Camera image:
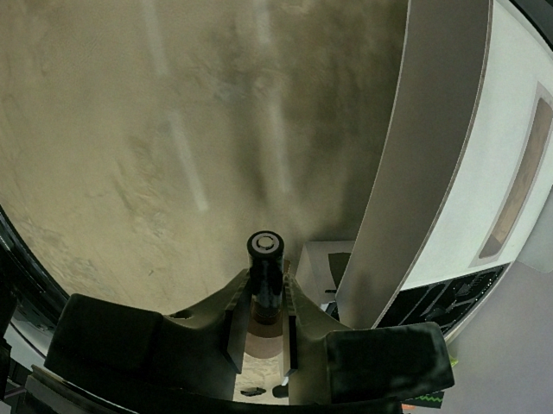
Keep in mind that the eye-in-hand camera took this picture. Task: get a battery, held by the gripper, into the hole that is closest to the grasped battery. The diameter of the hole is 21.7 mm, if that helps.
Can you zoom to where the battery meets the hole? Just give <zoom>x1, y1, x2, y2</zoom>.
<zoom>210, 210, 340, 340</zoom>
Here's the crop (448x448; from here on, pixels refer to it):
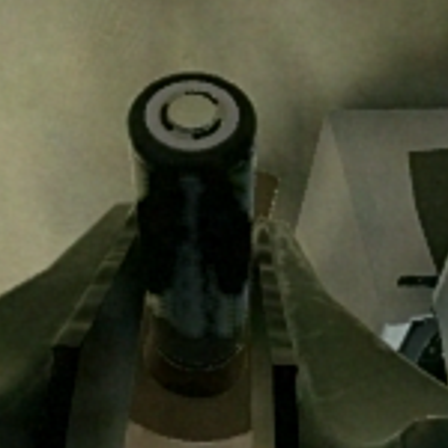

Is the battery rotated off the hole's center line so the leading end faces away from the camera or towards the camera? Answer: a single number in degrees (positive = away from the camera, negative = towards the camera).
6

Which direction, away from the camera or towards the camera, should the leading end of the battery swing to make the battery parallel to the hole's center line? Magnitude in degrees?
6° towards

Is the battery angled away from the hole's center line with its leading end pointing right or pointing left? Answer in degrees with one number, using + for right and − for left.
5

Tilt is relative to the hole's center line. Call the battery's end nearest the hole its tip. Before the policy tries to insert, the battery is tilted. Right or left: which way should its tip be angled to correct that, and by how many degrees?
Left, 5 degrees
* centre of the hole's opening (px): (195, 353)
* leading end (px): (198, 332)
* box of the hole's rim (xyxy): [143, 311, 247, 398]
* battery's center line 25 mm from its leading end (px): (196, 267)
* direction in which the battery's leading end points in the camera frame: [-0.02, 0.78, 0.63]
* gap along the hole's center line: 9 mm
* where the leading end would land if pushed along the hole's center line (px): (194, 354)
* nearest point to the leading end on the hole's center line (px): (199, 331)
